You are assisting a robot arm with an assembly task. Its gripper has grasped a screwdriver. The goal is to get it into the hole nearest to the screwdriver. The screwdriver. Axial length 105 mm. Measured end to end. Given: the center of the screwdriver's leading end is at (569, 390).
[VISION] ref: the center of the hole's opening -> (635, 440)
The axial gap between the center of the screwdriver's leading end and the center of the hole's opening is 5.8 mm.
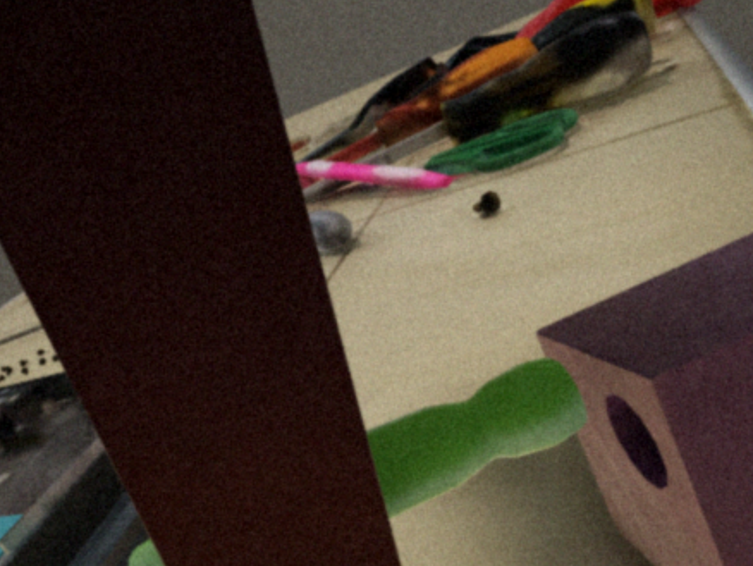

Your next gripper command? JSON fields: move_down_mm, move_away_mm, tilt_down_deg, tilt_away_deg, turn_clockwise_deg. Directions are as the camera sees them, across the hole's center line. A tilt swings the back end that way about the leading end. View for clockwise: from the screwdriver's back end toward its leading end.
{"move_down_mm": 8.4, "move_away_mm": 7.0, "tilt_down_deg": 0, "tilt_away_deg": 0, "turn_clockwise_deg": 0}
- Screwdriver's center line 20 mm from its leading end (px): (412, 459)
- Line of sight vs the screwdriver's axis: 76°
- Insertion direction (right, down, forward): [0.91, -0.42, -0.06]
